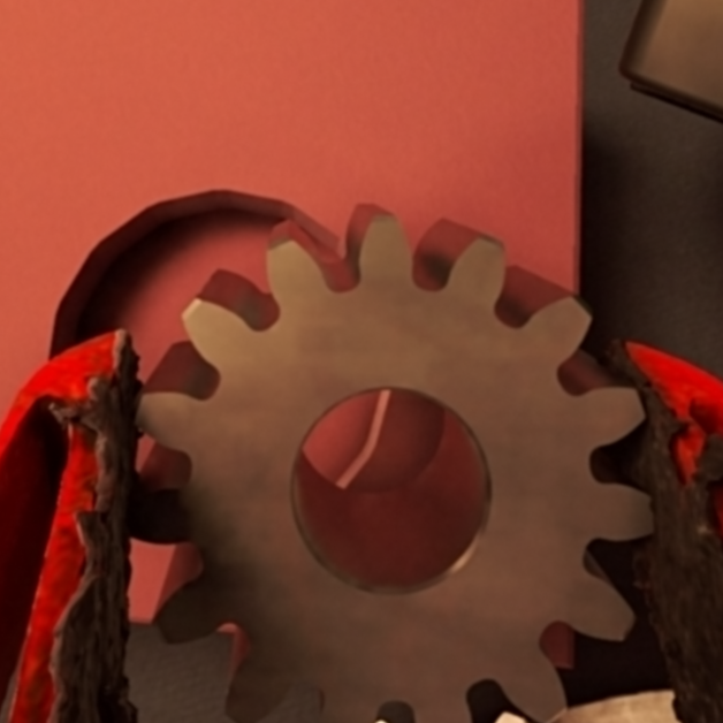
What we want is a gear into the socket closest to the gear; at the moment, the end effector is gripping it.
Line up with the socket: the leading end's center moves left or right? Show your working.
Leading end at [369, 415], socket at [219, 361]
Gap along the axis ≈ 27.9 mm
Pushed straight in, it lands at [356, 410]
Its miss has a component of 136.8 px right
Scale that way ≈ 7.92 px/mm
Offset = 136.8 / 7.92 = 17.3 mm
Answer: left
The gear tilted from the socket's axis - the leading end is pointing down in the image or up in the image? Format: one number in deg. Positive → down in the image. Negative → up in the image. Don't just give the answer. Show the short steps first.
Leading end at [369, 415]
20 mm back along its center line: [385, 470]
If it were straight, that would be at [384, 419]
The difference has a component of 51.3 px down in the image
At about 12.75 px/mm, that's 51.3 / 12.75 = 4.0 mm
Its back end leans asin(4.0 / 20) = 12° that way, so its leading end points up in the image
Answer: -12
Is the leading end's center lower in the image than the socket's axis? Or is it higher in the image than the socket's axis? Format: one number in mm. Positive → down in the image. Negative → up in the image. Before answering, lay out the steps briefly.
Leading end at [369, 415], socket at [219, 361]
Gap along the axis ≈ 27.9 mm
Pushed straight in, it lands at [356, 410]
Its miss has a component of 49.7 px down in the image
Scale that way ≈ 8.27 px/mm
Offset = 49.7 / 8.27 = 6.0 mm
Answer: 6.0
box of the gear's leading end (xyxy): [160, 205, 577, 632]
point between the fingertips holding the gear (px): [376, 404]
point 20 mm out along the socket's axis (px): [206, 356]
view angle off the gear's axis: 13 degrees
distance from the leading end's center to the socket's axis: 18.3 mm
